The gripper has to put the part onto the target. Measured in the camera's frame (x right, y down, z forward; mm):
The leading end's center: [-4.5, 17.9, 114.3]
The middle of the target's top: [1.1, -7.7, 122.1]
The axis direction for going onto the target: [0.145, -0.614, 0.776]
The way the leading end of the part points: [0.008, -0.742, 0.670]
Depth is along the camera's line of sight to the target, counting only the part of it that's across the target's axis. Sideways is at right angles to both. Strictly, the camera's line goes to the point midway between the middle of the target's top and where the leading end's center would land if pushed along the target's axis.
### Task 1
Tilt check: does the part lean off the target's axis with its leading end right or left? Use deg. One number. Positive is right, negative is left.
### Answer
-9.4
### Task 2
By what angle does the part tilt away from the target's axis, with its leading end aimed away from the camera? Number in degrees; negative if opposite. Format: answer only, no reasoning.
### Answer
-8.1
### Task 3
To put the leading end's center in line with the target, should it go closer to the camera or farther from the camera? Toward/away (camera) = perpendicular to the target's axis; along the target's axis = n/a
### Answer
closer
